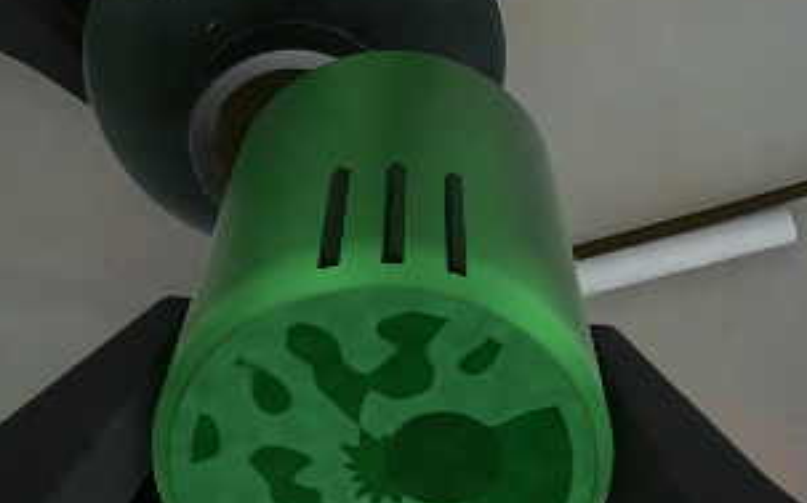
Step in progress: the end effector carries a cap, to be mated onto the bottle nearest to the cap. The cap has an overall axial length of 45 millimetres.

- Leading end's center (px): (394, 199)
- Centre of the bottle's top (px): (293, 149)
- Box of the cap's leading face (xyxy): [234, 49, 556, 335]
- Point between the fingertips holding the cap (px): (386, 362)
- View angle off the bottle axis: 26°
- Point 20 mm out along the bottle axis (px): (289, 231)
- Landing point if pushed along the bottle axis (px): (388, 151)

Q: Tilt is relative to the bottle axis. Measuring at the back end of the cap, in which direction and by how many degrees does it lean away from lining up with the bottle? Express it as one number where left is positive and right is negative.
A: +5°

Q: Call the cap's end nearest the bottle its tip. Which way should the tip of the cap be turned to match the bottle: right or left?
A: Left

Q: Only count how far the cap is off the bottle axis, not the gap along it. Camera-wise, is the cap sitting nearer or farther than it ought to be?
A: farther
